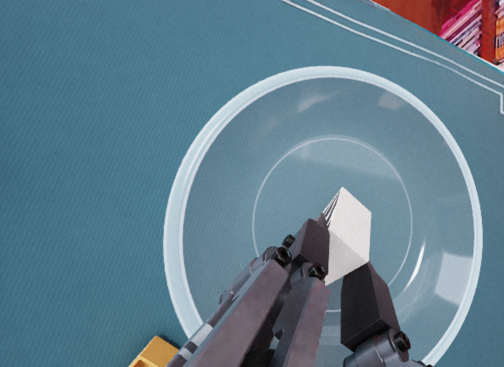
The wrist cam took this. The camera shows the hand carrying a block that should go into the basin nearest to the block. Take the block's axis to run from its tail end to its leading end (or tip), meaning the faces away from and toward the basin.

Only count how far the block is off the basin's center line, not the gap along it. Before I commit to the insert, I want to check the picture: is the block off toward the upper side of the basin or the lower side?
It's off toward the lower side in the picture.
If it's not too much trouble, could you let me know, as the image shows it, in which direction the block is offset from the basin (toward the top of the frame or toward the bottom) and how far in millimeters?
Toward the bottom of the frame, 13 mm
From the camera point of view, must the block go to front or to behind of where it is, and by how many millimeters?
To behind, 22 mm
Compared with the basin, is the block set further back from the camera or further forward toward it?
Further forward
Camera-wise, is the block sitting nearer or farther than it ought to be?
nearer
